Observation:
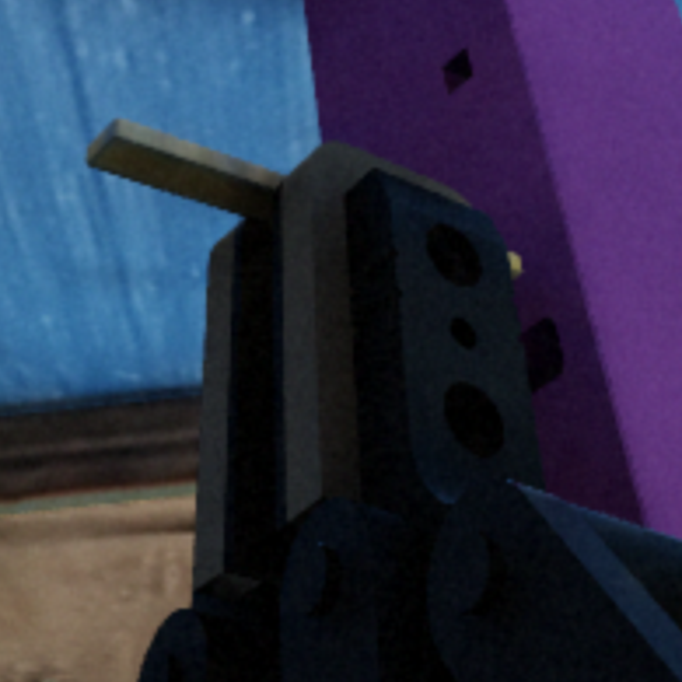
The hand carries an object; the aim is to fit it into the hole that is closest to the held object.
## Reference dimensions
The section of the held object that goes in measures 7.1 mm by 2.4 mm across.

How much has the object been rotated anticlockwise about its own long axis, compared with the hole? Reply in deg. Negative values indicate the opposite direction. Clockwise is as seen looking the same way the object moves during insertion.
-9.5

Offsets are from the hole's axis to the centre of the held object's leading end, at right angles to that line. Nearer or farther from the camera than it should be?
farther

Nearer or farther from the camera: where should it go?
nearer

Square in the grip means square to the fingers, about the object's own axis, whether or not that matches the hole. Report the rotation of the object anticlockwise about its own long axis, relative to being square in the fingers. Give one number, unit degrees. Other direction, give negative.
-8.2

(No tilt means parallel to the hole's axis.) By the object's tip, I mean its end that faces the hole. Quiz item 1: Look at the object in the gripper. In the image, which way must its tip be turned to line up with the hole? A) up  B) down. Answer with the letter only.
B

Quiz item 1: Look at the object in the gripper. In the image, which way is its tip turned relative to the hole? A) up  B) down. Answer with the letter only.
A

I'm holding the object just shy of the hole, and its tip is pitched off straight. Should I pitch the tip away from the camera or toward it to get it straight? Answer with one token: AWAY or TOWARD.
AWAY

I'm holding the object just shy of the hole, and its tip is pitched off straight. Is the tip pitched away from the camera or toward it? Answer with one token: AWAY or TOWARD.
TOWARD
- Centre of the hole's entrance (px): (522, 365)
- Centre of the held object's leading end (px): (508, 277)
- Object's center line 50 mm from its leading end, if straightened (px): (133, 135)
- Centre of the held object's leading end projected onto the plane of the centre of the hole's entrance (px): (519, 281)
